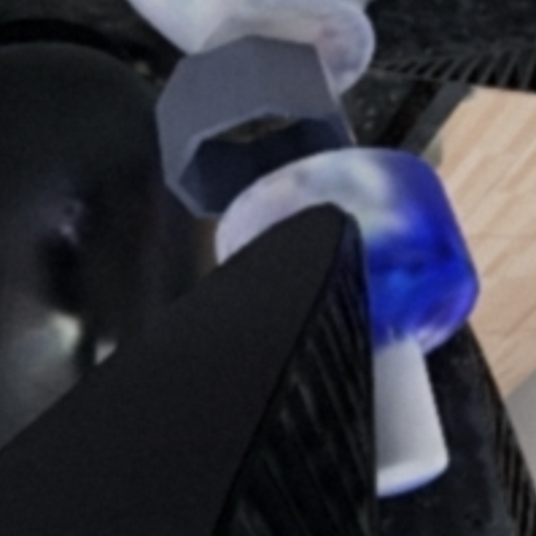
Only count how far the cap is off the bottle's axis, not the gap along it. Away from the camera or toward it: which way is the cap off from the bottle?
away

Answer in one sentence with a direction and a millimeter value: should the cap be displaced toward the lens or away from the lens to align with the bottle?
It should be displaced 7.1 mm toward the lens.

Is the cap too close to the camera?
No.

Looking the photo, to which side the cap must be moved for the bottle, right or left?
Left
